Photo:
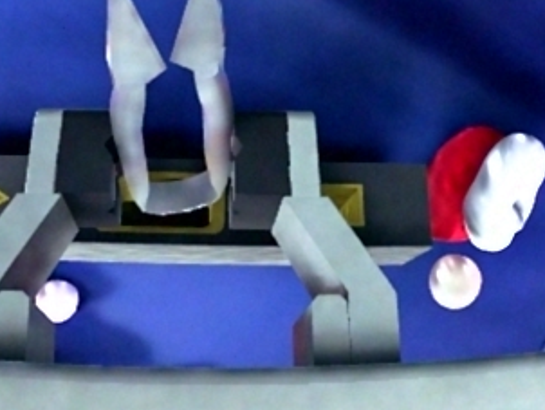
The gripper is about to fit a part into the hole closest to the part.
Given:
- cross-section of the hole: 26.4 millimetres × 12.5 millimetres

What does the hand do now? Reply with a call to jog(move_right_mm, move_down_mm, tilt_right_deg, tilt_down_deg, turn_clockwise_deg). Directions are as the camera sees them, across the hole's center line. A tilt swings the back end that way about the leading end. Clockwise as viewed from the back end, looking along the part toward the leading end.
jog(-5.2, 0.9, 0, 1, 11)
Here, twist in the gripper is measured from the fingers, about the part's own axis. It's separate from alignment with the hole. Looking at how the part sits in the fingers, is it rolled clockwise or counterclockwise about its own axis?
Counterclockwise
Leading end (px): (179, 196)
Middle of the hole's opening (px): (158, 202)
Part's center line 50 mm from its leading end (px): (172, 119)
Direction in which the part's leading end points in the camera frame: [-0.05, 0.31, 0.95]
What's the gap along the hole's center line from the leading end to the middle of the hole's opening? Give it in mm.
Unclear from nearly end-on: probably 0 to 10 mm. A look from the side would help.
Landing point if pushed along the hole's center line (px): (179, 199)
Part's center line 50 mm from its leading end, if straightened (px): (173, 122)
